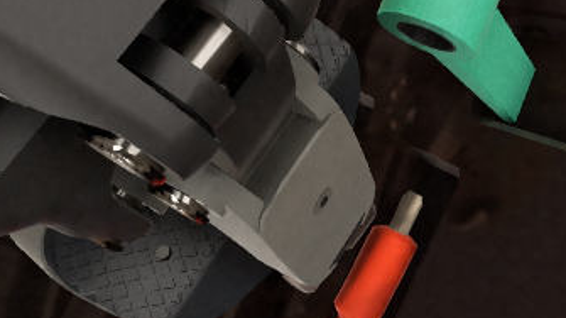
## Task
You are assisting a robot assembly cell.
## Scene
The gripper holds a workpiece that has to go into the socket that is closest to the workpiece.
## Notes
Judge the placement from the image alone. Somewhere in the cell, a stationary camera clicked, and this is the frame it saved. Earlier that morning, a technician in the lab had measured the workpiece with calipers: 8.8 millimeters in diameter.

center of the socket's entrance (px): (426,37)
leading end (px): (360,197)
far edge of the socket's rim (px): (423,44)
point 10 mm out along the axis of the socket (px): (407,84)
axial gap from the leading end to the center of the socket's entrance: 34 mm
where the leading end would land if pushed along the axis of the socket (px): (424,40)
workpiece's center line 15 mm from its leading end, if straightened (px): (330,271)
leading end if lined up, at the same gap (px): (361,197)

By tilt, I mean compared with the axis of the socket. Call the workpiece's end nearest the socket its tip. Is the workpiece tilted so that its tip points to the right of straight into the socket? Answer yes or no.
yes

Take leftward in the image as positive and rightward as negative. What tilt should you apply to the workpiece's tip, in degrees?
14°

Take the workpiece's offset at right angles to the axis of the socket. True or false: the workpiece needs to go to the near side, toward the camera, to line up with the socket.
True

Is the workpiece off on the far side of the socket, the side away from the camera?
Yes

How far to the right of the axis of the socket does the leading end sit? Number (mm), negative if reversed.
0

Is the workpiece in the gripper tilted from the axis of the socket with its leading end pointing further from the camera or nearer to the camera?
further

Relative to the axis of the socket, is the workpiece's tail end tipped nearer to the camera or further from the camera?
nearer
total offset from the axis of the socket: 3 mm
